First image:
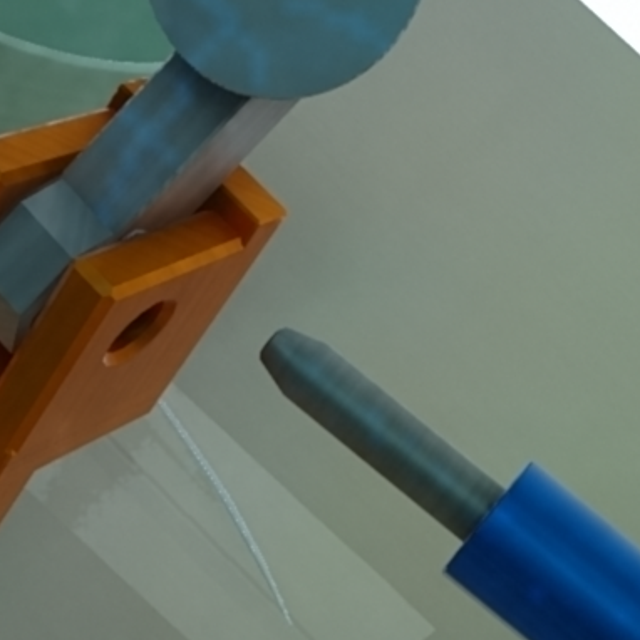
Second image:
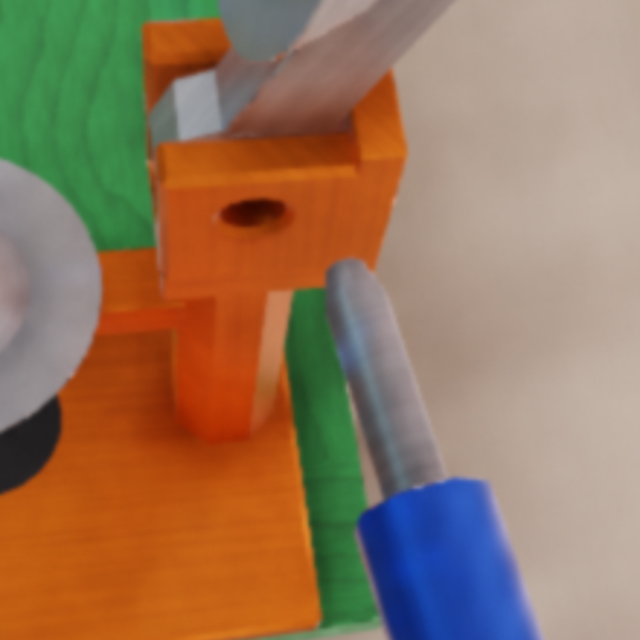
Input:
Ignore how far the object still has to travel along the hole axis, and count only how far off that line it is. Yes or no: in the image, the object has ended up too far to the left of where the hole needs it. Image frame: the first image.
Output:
No
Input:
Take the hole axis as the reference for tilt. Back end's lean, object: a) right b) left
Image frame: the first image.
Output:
a
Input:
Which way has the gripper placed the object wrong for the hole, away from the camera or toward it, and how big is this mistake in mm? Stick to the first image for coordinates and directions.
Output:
Away from the camera, 3 mm.
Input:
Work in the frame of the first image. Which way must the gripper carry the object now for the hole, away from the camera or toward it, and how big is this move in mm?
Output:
Toward the camera, 3 mm.
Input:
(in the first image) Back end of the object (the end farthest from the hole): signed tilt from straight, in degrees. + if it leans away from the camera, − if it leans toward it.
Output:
4°
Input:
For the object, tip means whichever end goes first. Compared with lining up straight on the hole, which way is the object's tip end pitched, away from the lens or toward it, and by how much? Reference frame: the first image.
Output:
Toward the lens, 4°
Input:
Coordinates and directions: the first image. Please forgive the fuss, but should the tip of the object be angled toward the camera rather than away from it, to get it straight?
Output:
No
